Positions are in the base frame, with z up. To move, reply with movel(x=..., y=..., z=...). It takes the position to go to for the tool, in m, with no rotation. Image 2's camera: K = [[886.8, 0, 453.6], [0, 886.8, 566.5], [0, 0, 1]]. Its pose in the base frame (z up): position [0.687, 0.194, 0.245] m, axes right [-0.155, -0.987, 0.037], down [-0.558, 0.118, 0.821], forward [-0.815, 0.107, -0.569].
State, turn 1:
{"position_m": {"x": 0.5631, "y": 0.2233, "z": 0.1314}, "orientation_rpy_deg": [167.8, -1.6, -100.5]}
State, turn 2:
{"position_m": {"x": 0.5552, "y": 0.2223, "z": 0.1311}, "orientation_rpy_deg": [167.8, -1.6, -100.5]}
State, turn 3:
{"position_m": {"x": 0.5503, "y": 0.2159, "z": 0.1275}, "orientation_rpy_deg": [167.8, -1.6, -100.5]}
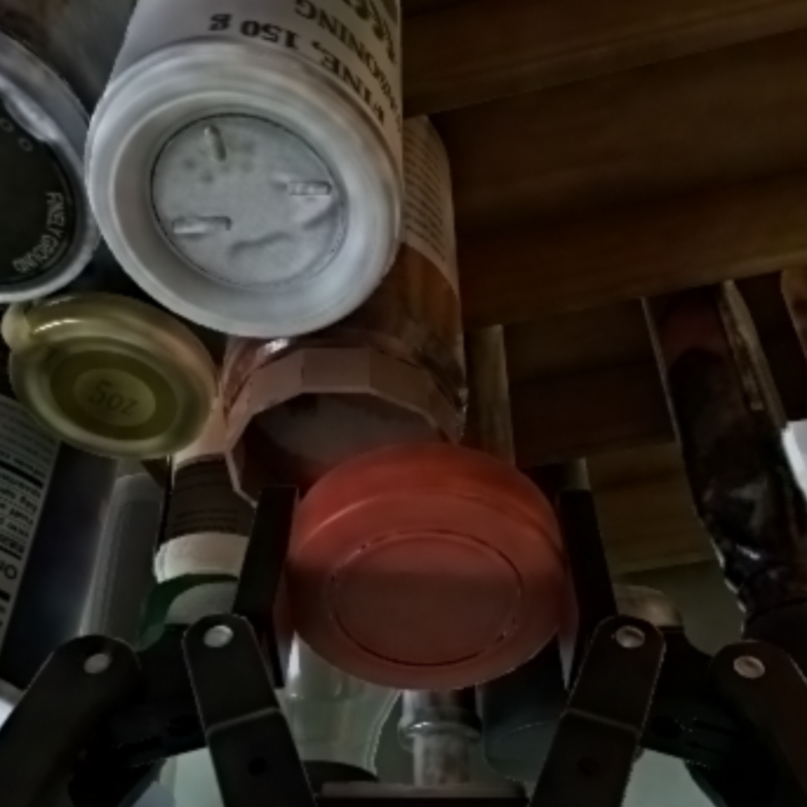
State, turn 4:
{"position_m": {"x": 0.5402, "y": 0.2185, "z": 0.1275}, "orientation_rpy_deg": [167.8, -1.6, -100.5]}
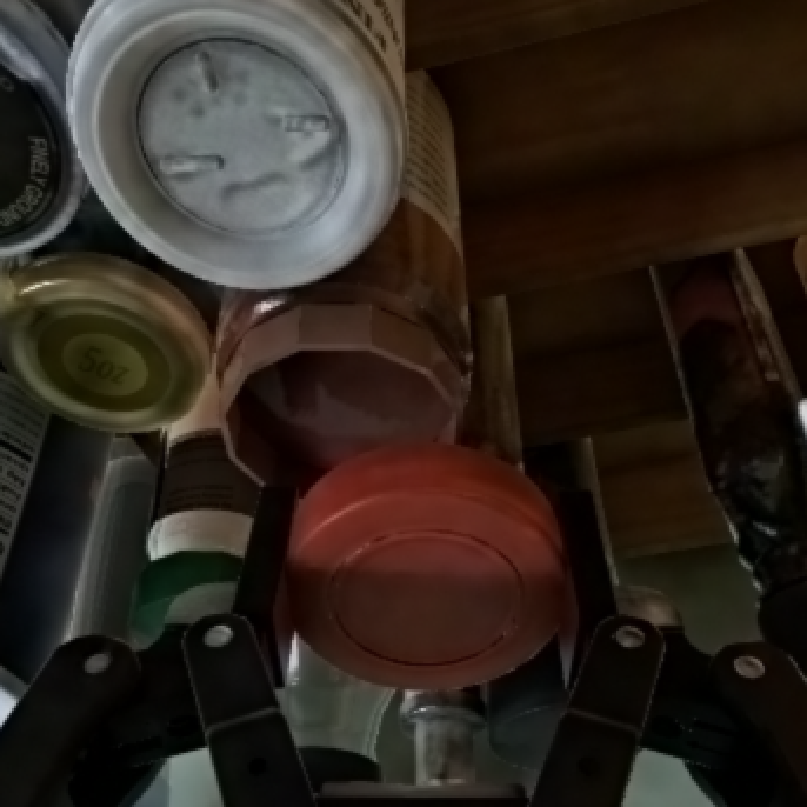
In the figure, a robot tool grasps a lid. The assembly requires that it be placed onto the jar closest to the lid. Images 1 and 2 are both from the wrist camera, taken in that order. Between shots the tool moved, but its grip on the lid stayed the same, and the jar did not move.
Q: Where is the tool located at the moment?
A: {"x": 0.5402, "y": 0.2185, "z": 0.1275}

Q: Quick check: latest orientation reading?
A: [167.8, -1.6, -100.5]

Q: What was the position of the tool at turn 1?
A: {"x": 0.5631, "y": 0.2233, "z": 0.1314}
